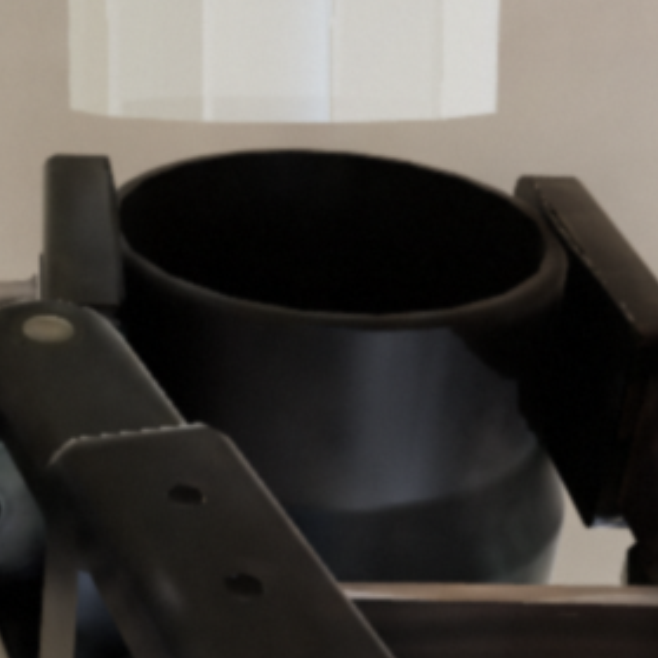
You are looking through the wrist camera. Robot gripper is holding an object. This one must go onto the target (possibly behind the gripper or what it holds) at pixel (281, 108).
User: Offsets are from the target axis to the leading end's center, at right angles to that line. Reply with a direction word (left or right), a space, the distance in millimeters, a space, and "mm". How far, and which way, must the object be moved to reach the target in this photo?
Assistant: left 5 mm

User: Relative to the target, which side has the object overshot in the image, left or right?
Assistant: Right

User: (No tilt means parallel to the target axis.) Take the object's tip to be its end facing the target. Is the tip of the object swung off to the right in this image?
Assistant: Yes.

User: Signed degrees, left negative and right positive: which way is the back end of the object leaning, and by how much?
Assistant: -2.9°

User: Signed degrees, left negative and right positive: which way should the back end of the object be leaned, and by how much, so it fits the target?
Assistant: +2.9°

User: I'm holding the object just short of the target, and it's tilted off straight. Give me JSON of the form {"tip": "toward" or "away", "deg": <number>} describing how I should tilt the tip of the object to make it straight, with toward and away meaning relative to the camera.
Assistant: {"tip": "away", "deg": 14.2}

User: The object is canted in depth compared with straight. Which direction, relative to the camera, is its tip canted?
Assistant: Toward the camera
